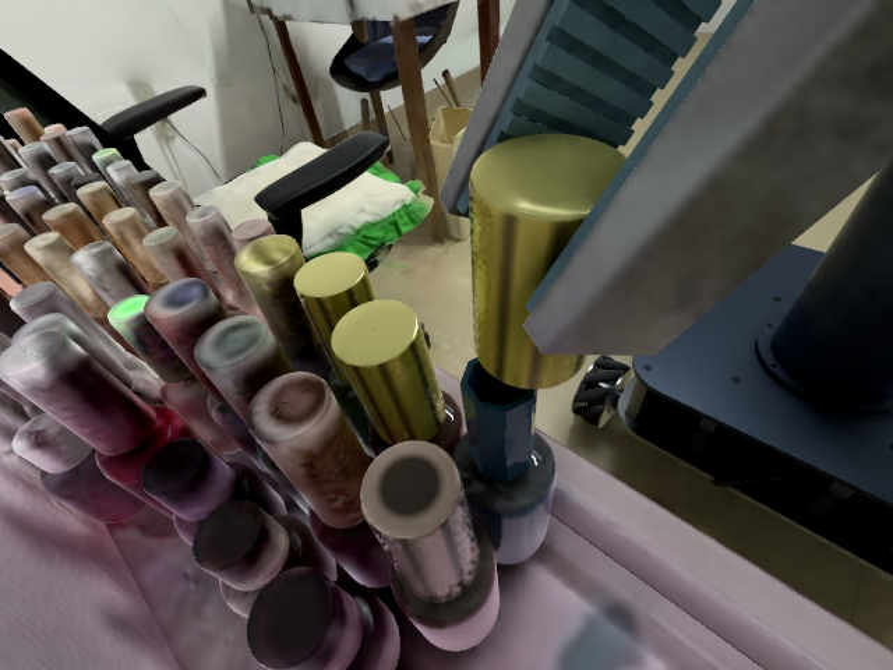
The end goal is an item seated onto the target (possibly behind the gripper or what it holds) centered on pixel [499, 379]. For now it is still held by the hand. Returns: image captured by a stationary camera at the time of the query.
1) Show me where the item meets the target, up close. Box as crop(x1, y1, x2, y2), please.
crop(290, 30, 760, 500)
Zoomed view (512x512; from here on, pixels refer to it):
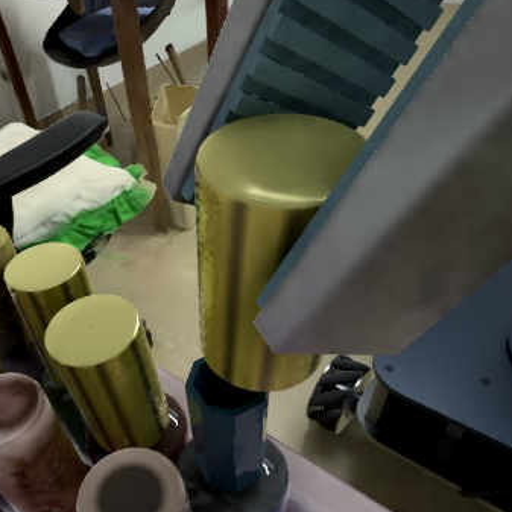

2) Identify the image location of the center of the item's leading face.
[260, 341]

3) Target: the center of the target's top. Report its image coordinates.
[227, 380]

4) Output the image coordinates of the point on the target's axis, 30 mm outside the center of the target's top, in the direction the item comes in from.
[223, 253]

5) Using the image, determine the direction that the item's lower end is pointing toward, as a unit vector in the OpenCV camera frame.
[0.07, 0.63, 0.77]

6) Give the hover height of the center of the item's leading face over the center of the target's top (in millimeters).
11 mm

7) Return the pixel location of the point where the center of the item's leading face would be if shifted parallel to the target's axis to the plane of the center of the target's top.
[258, 378]

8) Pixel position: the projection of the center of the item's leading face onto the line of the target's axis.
[226, 343]

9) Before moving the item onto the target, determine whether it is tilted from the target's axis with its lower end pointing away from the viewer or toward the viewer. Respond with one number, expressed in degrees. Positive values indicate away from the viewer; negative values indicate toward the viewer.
4

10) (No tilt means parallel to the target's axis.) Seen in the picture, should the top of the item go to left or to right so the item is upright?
left

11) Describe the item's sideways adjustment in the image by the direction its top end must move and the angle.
Left, 3°
